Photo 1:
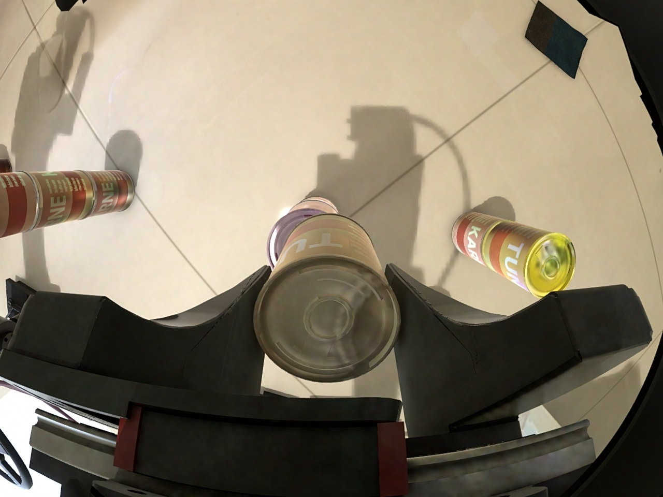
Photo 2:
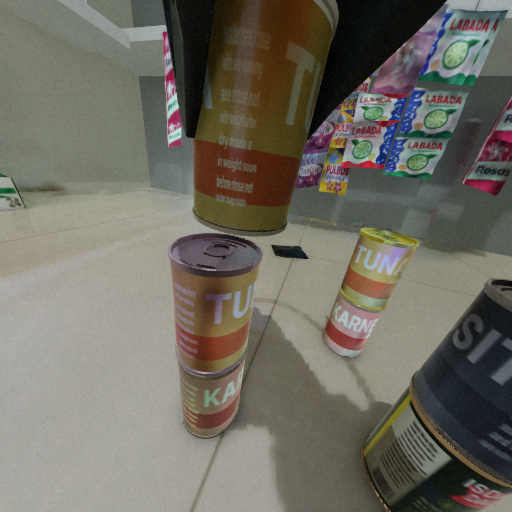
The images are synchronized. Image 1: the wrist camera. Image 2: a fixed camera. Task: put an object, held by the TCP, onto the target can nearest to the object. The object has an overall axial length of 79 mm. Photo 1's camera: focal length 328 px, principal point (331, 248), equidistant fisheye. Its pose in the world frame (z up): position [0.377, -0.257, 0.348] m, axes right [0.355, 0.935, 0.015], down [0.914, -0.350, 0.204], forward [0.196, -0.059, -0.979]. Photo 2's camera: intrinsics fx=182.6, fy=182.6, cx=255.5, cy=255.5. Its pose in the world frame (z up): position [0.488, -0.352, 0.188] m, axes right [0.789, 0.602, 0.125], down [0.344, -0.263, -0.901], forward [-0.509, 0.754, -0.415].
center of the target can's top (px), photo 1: (307, 250)
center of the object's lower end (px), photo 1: (328, 258)
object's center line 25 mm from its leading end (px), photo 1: (328, 273)
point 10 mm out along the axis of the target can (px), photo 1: (307, 254)
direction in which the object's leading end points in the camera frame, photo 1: [0.00, -0.29, 0.96]
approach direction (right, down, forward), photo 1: [-0.01, -0.20, 0.98]
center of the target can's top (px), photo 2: (217, 247)
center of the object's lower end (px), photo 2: (241, 217)
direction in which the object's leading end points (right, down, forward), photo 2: [-0.16, 0.86, 0.49]
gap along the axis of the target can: 17.9 mm
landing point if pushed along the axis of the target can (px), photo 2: (238, 245)
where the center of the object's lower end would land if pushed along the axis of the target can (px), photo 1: (328, 251)
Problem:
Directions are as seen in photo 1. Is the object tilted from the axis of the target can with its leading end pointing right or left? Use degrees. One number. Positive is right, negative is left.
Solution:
1
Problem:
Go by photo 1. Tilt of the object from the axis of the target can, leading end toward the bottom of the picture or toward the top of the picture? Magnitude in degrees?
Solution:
5° up
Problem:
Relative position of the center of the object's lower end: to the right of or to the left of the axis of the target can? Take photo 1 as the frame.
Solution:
right
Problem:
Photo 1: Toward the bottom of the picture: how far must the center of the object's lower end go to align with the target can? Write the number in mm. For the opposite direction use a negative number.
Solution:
-0.7
